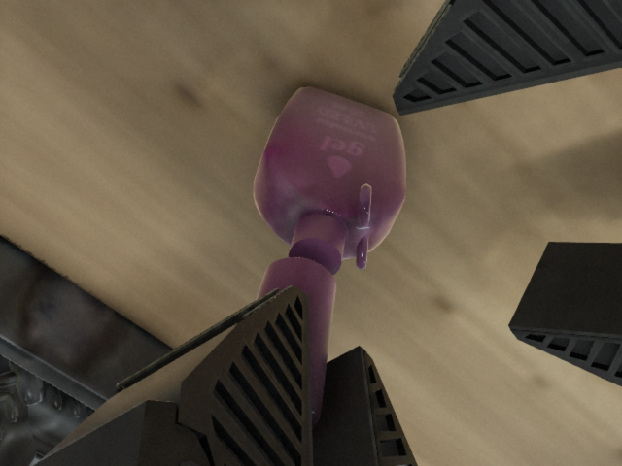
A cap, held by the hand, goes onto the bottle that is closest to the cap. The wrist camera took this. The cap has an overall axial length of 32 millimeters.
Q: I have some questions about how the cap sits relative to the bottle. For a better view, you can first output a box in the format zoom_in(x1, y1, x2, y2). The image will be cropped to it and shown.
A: zoom_in(250, 190, 370, 310)
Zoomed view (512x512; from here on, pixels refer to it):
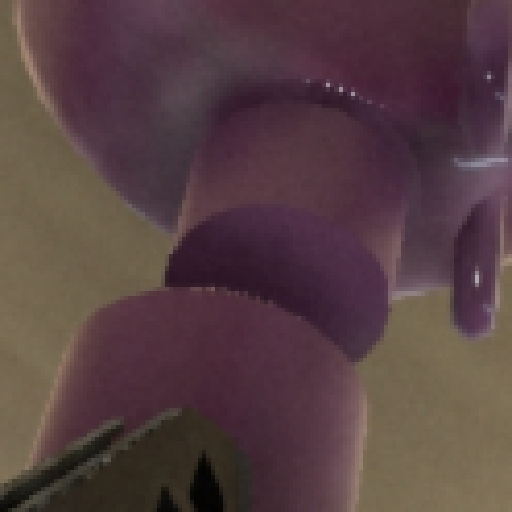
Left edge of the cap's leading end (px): (64, 351)
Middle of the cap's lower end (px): (216, 384)
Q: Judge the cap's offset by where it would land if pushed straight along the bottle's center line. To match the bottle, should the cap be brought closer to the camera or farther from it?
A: Closer
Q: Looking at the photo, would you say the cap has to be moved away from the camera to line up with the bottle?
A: No
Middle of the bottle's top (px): (276, 295)
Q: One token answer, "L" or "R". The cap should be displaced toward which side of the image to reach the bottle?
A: R
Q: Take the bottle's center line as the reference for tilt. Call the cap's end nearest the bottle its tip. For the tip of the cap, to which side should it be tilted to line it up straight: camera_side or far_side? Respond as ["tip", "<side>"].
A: ["tip", "far_side"]
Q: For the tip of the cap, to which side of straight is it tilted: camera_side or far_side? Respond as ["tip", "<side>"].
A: ["tip", "camera_side"]
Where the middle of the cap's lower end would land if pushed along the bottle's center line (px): (232, 310)
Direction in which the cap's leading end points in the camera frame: [0.16, -0.71, 0.68]
